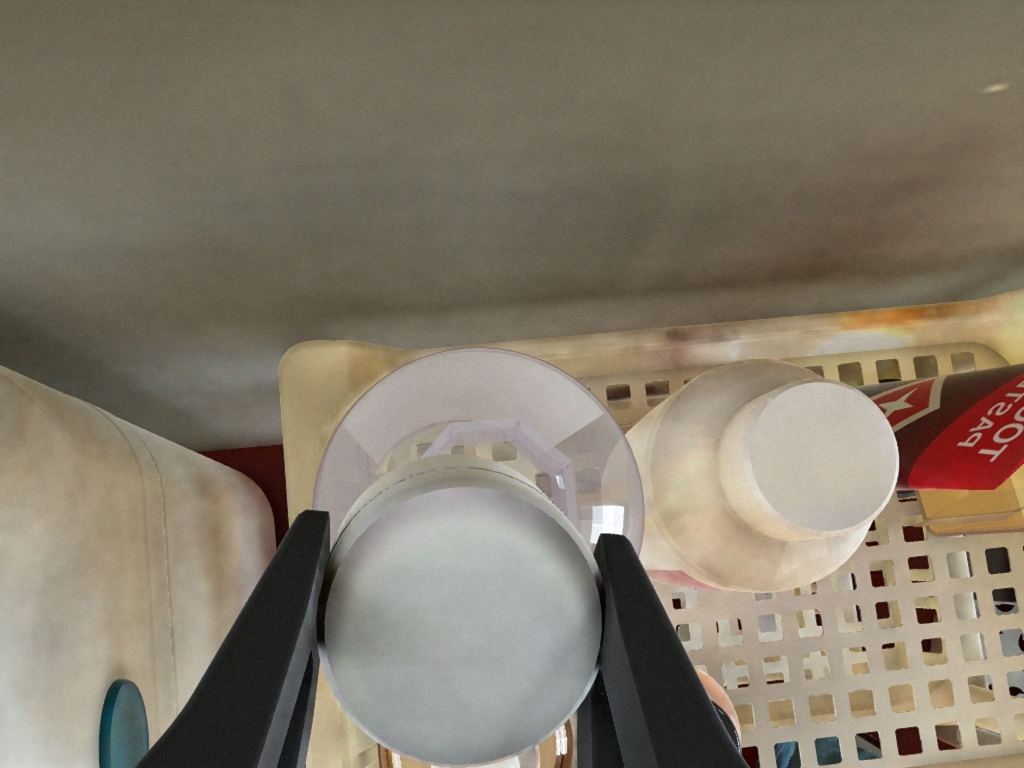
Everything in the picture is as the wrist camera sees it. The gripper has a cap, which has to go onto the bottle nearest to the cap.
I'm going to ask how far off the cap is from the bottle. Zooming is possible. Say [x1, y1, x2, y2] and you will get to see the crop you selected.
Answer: [130, 248, 650, 768]
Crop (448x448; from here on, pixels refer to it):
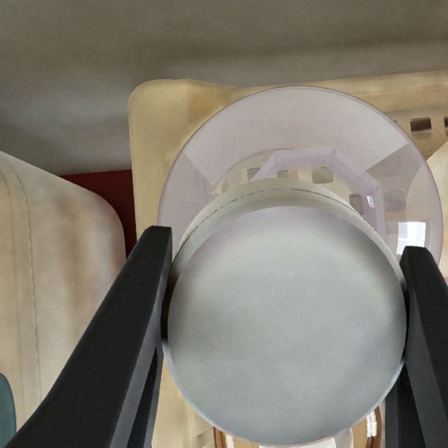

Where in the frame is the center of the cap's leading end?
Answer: (278, 284)

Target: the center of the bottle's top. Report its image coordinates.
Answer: (312, 220)

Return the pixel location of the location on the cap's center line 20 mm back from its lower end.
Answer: (284, 313)

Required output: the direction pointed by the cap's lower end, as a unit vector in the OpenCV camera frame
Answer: [-0.10, 0.00, 1.00]

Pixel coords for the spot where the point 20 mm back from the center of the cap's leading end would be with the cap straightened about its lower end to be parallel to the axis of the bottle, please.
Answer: (279, 286)

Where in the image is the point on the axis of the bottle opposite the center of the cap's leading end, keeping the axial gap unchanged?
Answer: (317, 213)

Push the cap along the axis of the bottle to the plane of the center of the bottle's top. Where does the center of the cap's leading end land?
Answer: (277, 282)

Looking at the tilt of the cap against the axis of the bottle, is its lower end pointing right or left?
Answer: left

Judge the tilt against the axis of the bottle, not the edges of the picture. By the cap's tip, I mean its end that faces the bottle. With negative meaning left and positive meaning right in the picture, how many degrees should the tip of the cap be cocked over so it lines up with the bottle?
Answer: 1.9°

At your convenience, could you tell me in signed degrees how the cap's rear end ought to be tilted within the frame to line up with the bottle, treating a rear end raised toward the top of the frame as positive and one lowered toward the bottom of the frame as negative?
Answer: +9.7°

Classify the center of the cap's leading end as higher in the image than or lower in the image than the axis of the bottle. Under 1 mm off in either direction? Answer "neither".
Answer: lower

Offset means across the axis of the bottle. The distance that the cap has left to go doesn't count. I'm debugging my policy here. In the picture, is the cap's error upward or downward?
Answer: Downward

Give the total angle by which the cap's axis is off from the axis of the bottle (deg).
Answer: 9.9°
